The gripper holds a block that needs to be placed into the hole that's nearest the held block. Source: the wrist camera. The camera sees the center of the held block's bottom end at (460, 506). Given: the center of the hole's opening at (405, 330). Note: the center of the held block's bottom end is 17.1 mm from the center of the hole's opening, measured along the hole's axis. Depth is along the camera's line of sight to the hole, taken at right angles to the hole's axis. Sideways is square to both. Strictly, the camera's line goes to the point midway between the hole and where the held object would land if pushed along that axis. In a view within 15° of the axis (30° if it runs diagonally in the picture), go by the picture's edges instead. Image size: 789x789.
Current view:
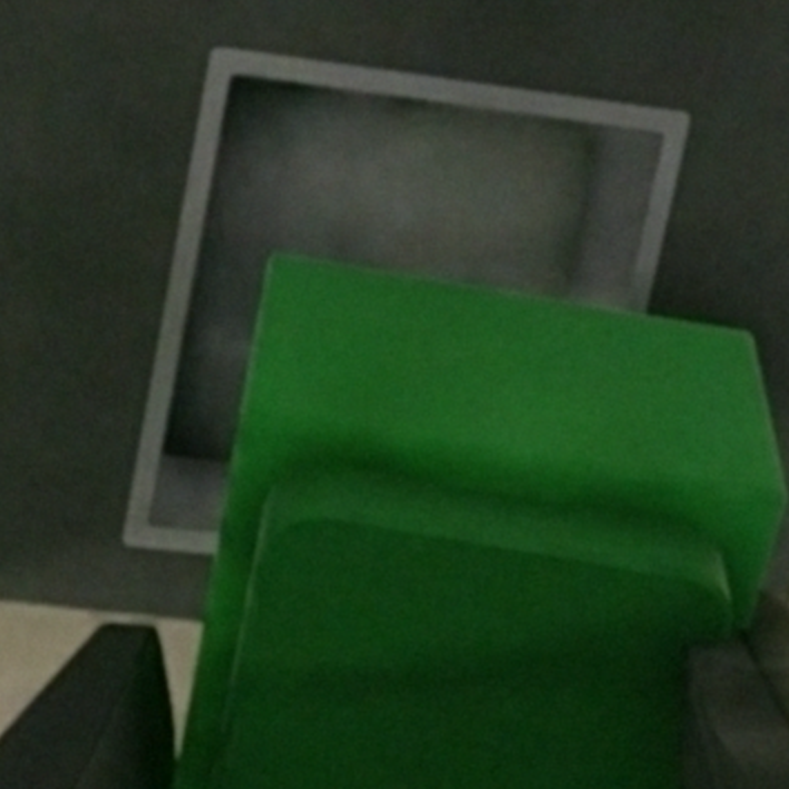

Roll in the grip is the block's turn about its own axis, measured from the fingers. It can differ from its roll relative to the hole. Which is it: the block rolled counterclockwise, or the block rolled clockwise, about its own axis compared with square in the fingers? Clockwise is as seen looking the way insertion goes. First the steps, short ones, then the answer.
Across its leading end, its midline runs from (230, 467) to (689, 545)
Square in the fingers, that would run from (228, 512) to (696, 500)
So it's rolled about 13° clockwise
So: clockwise
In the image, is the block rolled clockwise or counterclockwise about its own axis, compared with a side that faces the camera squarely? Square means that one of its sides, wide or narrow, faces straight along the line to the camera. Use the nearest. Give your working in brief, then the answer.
Across its leading end, its midline runs from (230, 467) to (689, 545)
Square to the camera, that would run from (228, 510) to (696, 502)
So it's rolled about 12° clockwise
So: clockwise
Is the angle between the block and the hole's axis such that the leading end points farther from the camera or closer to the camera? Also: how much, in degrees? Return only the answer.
closer, 3°
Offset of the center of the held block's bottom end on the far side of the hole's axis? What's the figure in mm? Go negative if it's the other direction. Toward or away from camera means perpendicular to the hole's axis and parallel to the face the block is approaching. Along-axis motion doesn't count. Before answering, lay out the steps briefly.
Leading end at (460, 506), hole at (405, 330)
Gap along the axis ≈ 17.1 mm
Pushed straight in, it lands at (407, 413)
Its miss has a component of 73.1 px farther from the camera
Scale that way ≈ 13.4 px/mm
Offset = 73.1 / 13.4 = 5.5 mm
So: +5.5
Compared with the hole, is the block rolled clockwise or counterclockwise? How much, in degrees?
counterclockwise, 2°
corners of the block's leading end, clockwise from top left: (271, 242), (751, 325), (633, 746), (192, 673)
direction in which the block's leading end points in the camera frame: [0.04, -0.42, 0.91]
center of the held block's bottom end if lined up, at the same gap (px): (458, 414)
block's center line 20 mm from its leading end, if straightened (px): (539, 643)
